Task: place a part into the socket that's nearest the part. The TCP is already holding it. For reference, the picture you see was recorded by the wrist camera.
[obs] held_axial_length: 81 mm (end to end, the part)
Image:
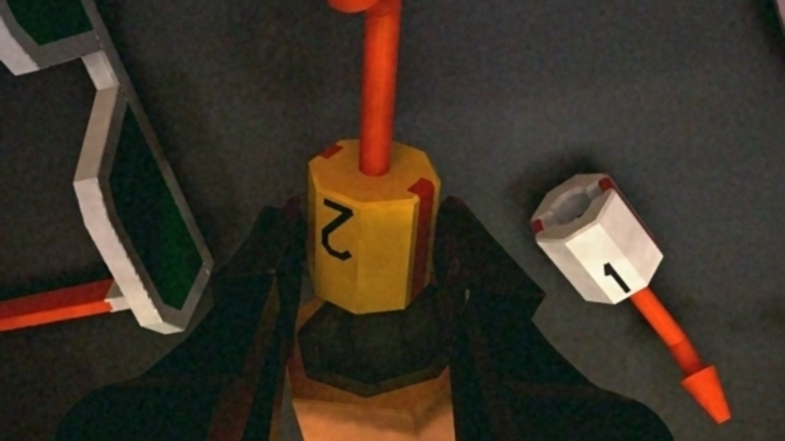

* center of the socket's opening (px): (382, 331)
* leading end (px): (368, 276)
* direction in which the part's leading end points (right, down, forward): [-0.06, 0.81, 0.58]
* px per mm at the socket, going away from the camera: 3.0
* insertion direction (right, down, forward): [0.16, 0.82, 0.55]

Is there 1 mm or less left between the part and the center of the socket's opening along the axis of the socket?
no
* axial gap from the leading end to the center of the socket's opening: 13.9 mm
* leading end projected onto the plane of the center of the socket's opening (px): (378, 326)
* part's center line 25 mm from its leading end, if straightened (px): (345, 175)

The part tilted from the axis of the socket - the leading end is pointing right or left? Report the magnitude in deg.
12 degrees left

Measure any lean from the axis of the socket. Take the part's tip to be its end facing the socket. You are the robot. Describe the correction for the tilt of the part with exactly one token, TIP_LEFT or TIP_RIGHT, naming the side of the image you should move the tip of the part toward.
TIP_RIGHT

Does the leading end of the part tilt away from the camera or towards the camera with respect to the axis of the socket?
away

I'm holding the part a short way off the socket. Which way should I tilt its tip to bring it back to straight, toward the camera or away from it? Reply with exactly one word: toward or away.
toward

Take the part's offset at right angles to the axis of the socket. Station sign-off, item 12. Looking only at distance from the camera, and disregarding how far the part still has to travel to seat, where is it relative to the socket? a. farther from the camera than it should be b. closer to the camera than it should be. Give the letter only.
a

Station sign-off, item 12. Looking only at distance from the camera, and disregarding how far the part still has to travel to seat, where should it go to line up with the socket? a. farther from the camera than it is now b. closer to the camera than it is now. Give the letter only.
b
